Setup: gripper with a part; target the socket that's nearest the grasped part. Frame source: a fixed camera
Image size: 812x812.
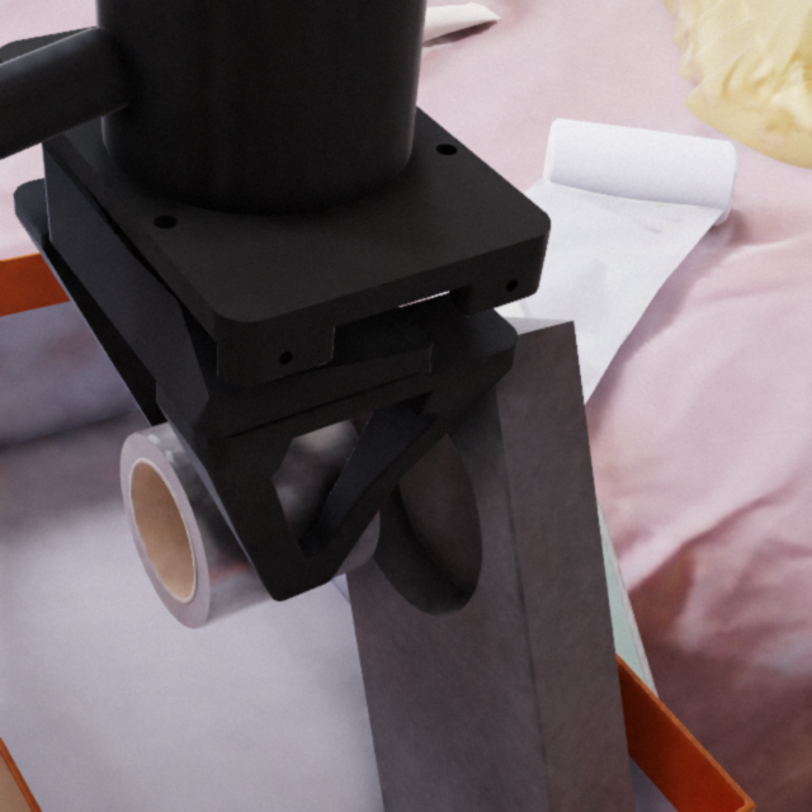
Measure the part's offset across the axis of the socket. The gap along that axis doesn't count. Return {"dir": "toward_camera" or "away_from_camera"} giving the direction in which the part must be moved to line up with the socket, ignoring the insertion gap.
{"dir": "toward_camera"}
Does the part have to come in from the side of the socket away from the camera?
Yes
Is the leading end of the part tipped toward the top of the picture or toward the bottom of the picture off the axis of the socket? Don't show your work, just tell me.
Up
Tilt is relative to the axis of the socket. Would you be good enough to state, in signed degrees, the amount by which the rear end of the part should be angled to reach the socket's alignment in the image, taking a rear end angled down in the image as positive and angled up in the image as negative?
-2.0°
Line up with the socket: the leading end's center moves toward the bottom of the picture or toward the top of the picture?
Down
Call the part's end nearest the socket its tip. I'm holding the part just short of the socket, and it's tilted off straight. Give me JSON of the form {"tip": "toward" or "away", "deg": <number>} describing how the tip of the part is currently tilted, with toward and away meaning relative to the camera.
{"tip": "toward", "deg": 2.3}
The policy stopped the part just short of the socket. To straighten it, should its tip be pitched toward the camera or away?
Its tip should be pitched away from the camera.
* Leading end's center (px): [329, 474]
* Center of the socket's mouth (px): [410, 503]
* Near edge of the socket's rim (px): [472, 486]
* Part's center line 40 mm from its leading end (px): [174, 527]
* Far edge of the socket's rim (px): [357, 518]
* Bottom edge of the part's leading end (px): [360, 567]
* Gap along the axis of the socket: 3.1 mm
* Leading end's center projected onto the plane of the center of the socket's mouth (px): [340, 471]
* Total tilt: 3.1°
